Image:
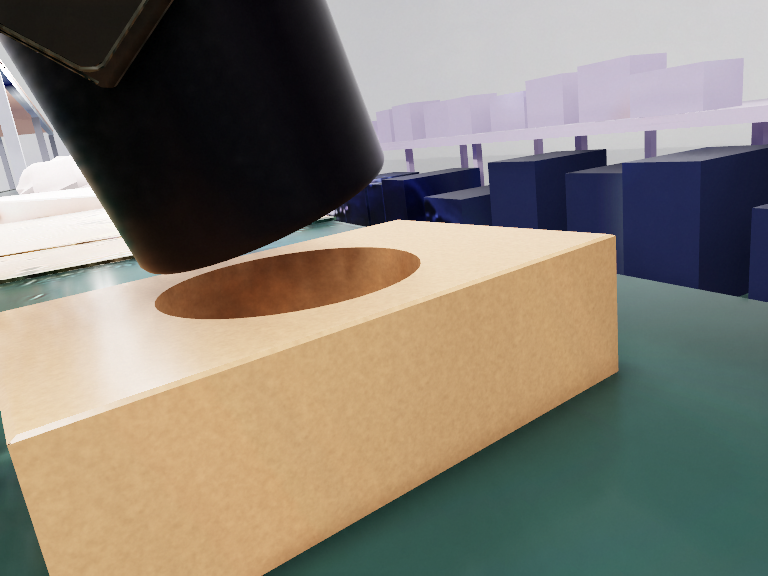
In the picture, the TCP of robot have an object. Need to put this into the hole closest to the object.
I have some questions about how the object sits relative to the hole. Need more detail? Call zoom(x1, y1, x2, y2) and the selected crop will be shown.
zoom(40, 10, 510, 480)
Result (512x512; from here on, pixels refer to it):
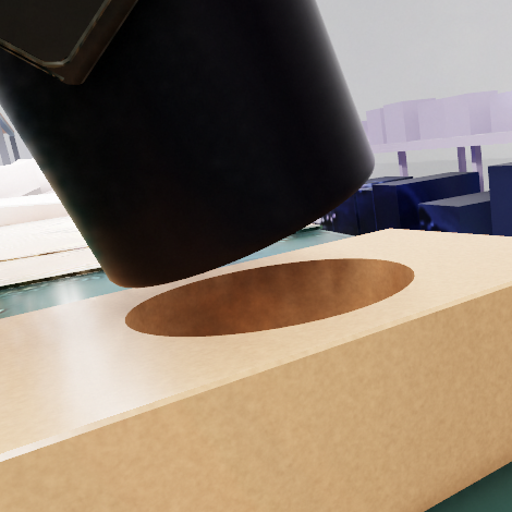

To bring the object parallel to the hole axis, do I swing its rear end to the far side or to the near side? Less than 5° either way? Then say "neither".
far side

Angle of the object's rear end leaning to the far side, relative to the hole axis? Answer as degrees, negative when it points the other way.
-8

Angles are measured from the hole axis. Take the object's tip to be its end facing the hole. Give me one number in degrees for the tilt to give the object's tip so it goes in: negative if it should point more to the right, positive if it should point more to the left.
+16°

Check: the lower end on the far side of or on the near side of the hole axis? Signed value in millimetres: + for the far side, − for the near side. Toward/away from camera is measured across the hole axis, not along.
1.3
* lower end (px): [244, 213]
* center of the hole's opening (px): [273, 290]
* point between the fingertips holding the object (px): [209, 27]
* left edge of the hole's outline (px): [126, 314]
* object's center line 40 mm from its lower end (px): [150, 23]
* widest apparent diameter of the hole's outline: 293 px
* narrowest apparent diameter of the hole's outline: 63 px
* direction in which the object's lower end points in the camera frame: [0.35, 0.84, 0.42]
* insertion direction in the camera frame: [0.12, 0.96, 0.26]
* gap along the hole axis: 17.3 mm
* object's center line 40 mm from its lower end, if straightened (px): [208, 13]
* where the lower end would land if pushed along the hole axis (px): [257, 291]
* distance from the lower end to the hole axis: 3.7 mm
